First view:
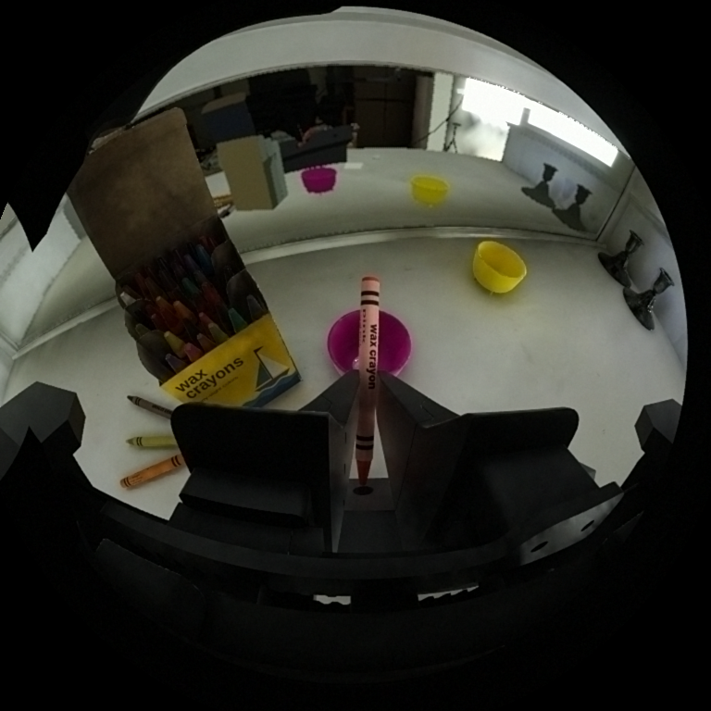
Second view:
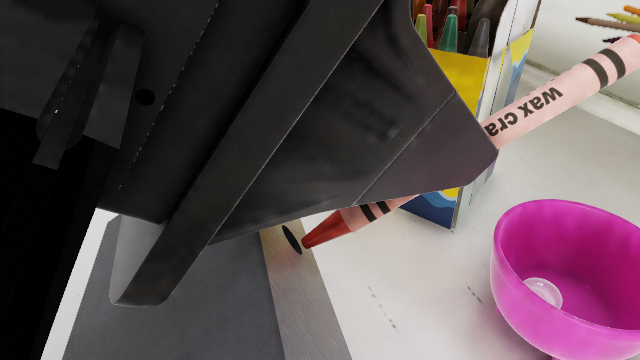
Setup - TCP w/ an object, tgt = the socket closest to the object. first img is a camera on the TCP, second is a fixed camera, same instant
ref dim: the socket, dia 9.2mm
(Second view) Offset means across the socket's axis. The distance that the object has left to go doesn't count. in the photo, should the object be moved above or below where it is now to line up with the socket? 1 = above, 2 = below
1

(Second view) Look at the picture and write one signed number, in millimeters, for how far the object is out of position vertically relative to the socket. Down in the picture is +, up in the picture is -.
+2.7 mm

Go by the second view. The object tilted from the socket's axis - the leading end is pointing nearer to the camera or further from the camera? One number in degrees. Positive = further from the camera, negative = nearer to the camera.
5

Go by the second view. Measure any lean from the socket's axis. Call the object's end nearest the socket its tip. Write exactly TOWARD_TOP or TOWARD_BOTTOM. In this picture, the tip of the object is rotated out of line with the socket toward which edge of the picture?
TOWARD_TOP

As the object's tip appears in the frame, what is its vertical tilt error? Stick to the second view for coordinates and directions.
Tip tilted up

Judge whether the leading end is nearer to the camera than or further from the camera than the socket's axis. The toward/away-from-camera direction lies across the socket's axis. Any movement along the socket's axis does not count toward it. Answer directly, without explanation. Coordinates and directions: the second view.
Further
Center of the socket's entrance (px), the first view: (363, 490)
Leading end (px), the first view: (362, 484)
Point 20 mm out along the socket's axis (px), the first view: (360, 449)
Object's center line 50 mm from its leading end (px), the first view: (367, 375)
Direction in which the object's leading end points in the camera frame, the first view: [-0.04, 1.00, -0.03]
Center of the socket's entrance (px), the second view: (292, 239)
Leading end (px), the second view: (303, 244)
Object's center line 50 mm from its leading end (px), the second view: (473, 144)
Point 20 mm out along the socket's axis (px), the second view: (356, 197)
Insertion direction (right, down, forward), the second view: [-0.83, 0.56, 0.08]
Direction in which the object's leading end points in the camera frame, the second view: [-0.84, 0.52, 0.16]
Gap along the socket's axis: 1.3 mm
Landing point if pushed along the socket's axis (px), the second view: (299, 247)
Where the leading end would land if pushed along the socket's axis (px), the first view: (362, 486)

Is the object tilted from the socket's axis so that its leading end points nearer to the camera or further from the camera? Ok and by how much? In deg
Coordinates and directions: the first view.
Further, 1 deg
